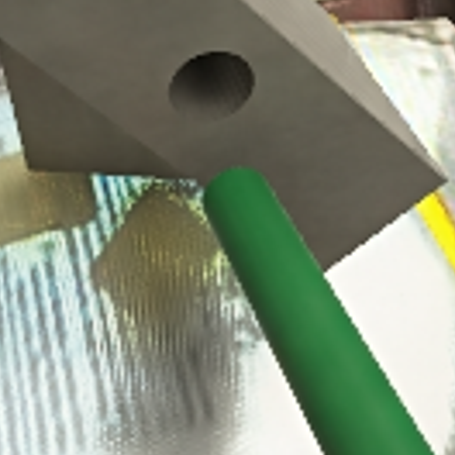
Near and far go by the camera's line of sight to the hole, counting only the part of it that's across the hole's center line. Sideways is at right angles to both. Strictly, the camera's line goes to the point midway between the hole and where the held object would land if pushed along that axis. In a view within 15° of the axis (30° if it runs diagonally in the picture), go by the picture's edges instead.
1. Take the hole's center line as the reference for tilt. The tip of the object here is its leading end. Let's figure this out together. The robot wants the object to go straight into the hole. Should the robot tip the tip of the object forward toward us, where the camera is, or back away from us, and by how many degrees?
Forward toward us, 2 degrees.
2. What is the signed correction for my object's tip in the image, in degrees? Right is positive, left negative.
5°
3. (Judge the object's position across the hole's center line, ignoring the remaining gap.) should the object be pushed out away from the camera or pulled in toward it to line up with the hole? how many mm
pulled in toward the camera, 8 mm
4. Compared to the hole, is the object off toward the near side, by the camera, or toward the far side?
Toward the far side, 8 mm.
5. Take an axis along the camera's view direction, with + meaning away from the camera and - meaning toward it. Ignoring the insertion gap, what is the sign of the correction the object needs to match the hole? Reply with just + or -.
-
